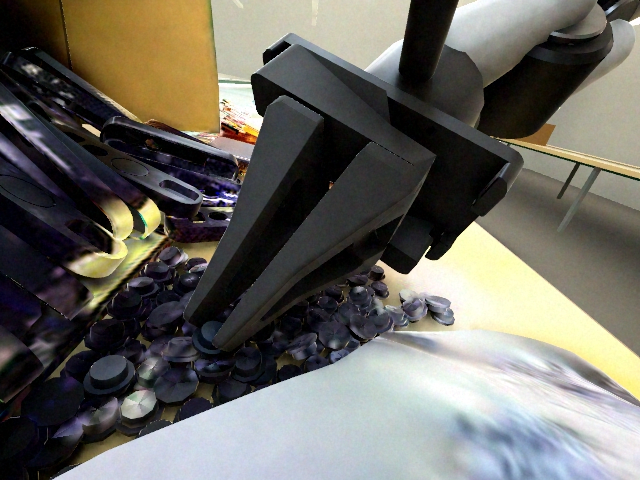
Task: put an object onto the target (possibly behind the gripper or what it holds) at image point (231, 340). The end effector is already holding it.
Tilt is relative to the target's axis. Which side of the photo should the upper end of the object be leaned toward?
The left.
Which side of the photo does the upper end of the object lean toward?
The right.
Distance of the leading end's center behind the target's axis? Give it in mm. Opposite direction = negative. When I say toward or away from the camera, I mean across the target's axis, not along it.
-5.3
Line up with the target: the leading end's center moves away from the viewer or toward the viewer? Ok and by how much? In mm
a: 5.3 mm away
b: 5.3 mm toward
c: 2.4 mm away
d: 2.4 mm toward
a
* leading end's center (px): (211, 340)
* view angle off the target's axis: 44°
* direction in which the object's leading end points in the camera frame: [-0.43, 0.80, 0.43]
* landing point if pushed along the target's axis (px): (210, 352)
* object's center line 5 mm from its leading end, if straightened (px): (211, 329)
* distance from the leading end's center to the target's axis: 9.0 mm
